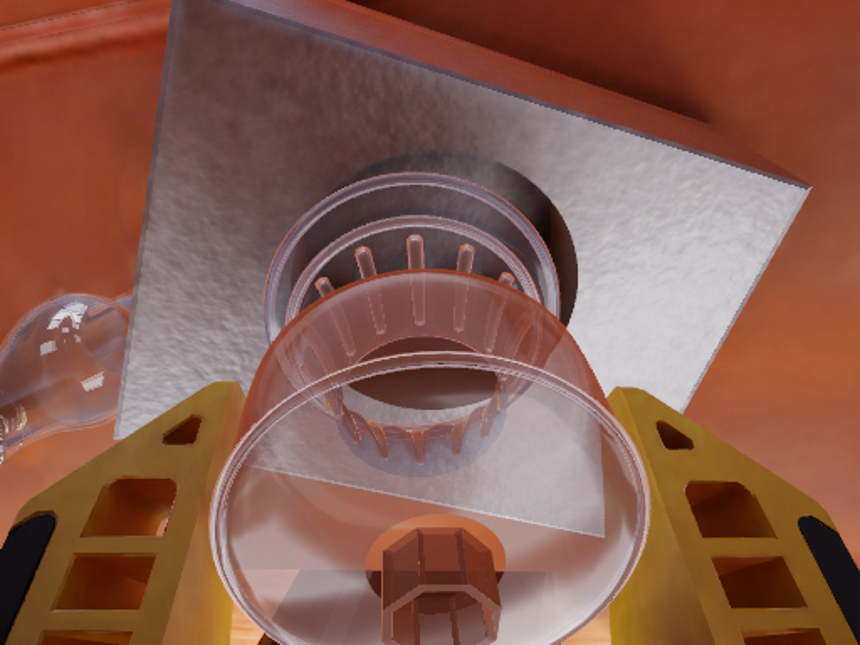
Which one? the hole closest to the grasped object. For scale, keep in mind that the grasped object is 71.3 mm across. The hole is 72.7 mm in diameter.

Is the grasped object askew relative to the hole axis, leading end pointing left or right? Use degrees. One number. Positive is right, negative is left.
-1
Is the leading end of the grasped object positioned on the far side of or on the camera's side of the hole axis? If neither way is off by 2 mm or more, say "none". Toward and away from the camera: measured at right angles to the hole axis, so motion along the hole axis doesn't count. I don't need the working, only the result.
none
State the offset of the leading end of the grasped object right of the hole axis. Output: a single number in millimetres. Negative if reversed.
-6
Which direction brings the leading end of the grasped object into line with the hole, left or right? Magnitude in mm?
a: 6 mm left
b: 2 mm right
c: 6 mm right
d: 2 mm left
c
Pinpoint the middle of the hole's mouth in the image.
[435, 292]
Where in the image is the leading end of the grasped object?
[412, 311]
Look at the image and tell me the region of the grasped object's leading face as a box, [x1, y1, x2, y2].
[267, 170, 556, 426]
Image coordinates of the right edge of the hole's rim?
[578, 278]
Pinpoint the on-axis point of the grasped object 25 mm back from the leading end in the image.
[417, 366]
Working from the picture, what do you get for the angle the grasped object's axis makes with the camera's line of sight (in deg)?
29
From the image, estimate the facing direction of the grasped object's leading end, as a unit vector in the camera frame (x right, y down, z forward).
[-0.06, -0.49, 0.87]
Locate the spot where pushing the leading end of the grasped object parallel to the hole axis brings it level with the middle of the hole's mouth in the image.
[412, 297]
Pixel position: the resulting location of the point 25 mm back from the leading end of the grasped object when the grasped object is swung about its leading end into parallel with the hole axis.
[416, 365]
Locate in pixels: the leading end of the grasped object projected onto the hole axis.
[437, 306]
